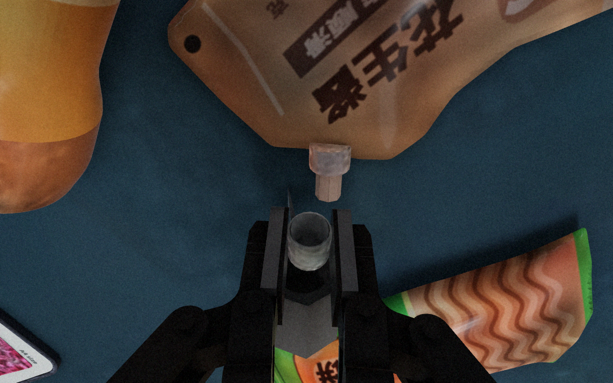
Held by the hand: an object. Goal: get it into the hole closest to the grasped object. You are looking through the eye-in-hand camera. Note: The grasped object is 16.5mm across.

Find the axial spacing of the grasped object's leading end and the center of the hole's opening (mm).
7.6

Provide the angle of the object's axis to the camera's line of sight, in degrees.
25.9

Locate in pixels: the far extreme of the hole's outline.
(303, 258)

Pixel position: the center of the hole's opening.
(302, 275)

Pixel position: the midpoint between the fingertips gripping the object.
(309, 237)

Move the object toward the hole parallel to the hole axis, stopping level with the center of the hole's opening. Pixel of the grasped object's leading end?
(307, 267)

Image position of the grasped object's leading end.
(308, 253)

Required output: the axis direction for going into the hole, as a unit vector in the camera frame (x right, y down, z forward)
[-0.02, 0.83, 0.56]

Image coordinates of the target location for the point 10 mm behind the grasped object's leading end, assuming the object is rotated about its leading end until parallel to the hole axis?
(309, 233)

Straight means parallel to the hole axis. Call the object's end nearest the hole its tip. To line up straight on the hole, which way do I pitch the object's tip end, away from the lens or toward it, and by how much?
Toward the lens, 22.3°

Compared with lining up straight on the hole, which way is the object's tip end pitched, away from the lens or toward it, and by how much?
Away from the lens, 22.3°

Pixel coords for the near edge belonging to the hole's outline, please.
(302, 293)

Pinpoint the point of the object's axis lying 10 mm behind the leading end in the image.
(309, 241)

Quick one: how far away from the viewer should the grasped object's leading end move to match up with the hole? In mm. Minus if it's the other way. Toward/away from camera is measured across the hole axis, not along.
-4.7

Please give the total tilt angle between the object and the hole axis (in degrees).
22.3
